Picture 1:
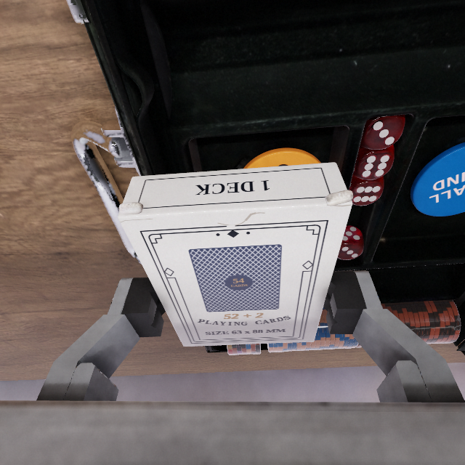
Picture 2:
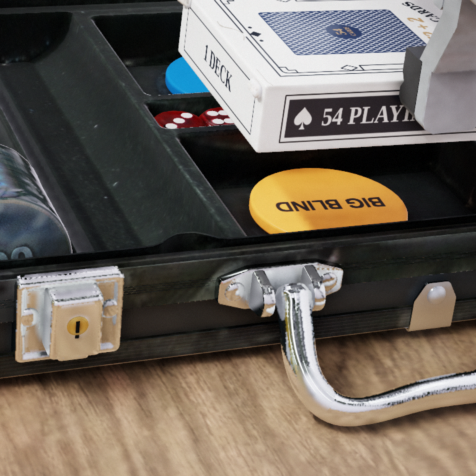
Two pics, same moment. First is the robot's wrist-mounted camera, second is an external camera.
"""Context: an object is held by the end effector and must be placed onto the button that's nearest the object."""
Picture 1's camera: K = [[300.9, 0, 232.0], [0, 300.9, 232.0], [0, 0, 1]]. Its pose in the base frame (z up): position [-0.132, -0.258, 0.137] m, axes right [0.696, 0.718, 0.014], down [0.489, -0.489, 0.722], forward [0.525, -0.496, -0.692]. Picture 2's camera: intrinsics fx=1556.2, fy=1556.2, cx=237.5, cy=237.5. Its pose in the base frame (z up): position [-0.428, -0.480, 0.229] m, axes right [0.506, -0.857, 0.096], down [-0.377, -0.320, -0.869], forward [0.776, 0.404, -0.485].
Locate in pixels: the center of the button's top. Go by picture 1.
[281, 191]
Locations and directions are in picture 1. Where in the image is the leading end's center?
[240, 257]
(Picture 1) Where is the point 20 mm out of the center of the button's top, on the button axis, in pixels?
[286, 217]
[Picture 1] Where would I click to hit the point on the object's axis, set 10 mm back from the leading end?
[241, 277]
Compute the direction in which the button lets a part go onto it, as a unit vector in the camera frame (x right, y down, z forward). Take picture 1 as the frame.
[-0.01, -0.72, 0.69]
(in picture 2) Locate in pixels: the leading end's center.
[364, 93]
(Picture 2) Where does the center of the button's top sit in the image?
[329, 203]
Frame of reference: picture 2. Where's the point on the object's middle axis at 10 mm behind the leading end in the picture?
[370, 60]
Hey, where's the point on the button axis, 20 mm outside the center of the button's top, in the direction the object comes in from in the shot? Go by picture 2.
[337, 144]
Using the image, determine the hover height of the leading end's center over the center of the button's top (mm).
47.6 mm
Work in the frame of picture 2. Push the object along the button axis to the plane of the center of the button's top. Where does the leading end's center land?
[342, 241]
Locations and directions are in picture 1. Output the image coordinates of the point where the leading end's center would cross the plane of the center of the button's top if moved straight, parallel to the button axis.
[237, 186]
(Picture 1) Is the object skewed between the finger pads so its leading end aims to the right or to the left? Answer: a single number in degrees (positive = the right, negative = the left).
-1
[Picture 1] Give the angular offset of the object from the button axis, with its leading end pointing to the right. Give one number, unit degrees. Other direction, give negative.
+1
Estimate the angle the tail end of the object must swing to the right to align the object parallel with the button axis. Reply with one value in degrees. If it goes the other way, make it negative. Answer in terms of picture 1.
+1
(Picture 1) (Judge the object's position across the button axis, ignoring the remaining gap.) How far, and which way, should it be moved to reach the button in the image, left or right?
22.7 mm right
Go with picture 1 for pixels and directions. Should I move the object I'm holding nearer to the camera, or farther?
I should move it farther.
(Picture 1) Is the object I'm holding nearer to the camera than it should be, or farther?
It's nearer than it should be.
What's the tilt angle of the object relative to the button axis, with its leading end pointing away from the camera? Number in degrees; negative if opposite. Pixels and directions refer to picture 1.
-1
